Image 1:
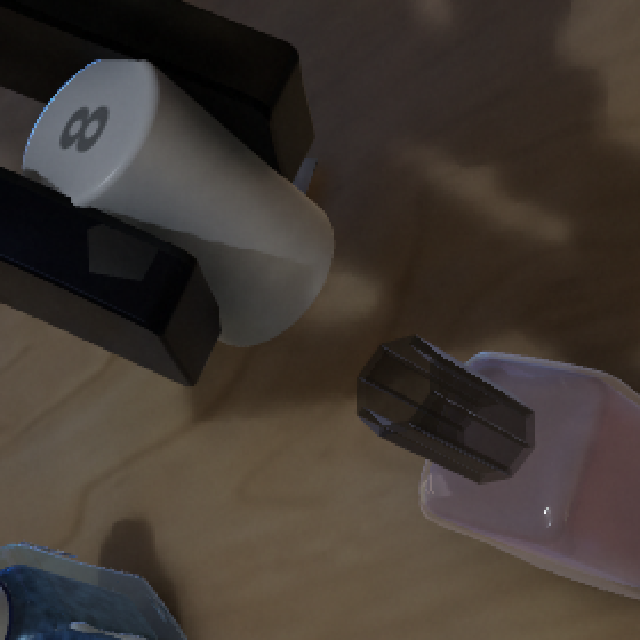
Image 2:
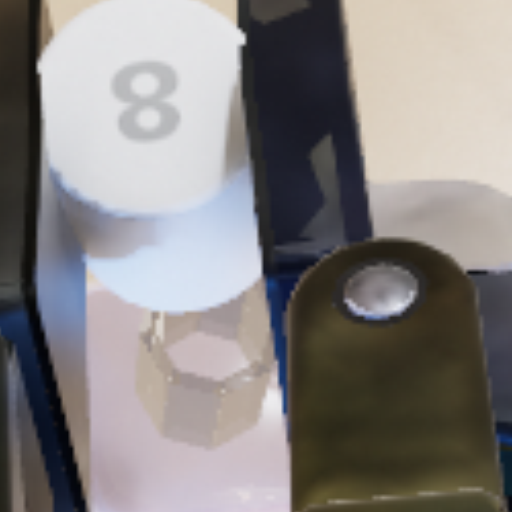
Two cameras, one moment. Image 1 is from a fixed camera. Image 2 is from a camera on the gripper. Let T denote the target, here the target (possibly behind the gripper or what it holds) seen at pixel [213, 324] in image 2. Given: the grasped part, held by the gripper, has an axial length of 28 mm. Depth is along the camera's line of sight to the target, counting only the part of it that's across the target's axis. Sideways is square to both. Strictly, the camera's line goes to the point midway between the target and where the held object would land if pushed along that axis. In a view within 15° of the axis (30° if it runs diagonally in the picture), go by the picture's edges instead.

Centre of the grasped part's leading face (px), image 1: (267, 272)
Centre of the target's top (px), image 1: (396, 385)
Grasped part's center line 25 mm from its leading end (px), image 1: (102, 143)
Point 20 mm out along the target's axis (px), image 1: (294, 330)
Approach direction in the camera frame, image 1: [0.61, 0.27, 0.74]
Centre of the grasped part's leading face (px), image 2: (180, 206)
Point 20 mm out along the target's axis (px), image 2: (222, 267)
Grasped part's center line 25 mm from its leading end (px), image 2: (149, 112)
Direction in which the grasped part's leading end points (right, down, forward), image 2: [0.00, 0.29, 0.96]
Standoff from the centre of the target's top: 30 mm
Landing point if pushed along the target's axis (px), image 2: (171, 297)
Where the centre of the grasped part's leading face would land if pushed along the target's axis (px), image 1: (423, 363)
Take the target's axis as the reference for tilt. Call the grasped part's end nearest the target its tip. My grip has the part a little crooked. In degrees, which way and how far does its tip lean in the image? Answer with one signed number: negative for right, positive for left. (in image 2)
-6°
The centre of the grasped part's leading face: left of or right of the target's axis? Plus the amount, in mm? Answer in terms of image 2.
Left, 4 mm
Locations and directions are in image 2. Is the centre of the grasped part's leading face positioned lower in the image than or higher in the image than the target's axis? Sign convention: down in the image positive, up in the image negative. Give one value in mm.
-2
